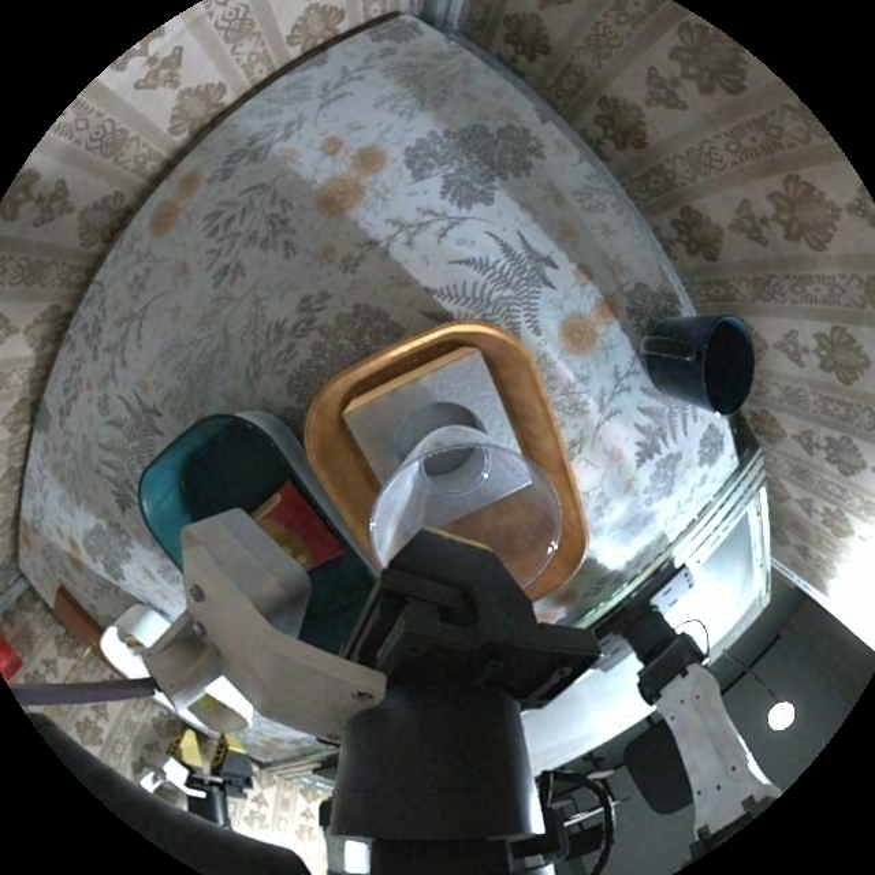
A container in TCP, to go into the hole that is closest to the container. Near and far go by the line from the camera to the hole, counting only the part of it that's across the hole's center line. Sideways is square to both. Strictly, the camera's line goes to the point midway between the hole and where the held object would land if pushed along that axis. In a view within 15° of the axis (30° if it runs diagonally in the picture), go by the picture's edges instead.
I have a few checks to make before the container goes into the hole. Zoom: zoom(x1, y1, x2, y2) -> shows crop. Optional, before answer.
zoom(370, 320, 570, 520)
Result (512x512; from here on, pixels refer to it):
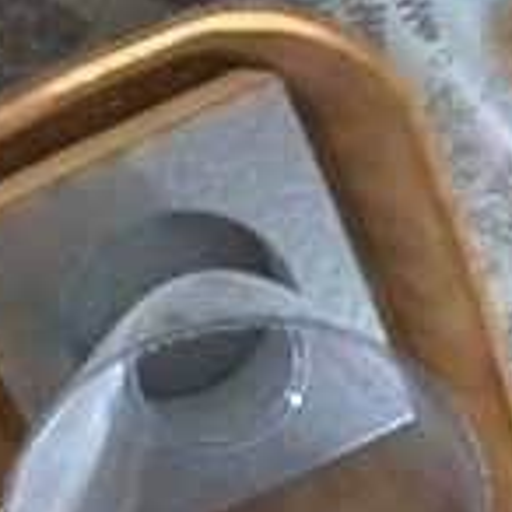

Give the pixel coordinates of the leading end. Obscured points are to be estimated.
[215, 363]

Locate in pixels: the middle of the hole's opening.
[181, 334]

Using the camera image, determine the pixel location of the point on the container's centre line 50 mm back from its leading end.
[229, 442]

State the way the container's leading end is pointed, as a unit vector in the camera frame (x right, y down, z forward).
[-0.01, -0.26, 0.97]

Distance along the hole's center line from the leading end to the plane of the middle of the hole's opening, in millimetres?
Hard to tell from this far: about 0 to 24 mm. A closer look would help.

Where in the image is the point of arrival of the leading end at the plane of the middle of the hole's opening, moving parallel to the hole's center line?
[212, 358]

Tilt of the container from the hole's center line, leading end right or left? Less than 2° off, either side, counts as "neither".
Right

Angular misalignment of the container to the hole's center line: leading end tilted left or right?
Right

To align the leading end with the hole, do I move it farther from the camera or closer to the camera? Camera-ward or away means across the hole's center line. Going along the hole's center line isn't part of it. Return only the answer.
Closer

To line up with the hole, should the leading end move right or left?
Left

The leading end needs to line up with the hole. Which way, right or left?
Left

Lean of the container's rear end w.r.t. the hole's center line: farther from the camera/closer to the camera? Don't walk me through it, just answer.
Closer

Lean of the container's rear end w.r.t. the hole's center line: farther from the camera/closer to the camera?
Closer
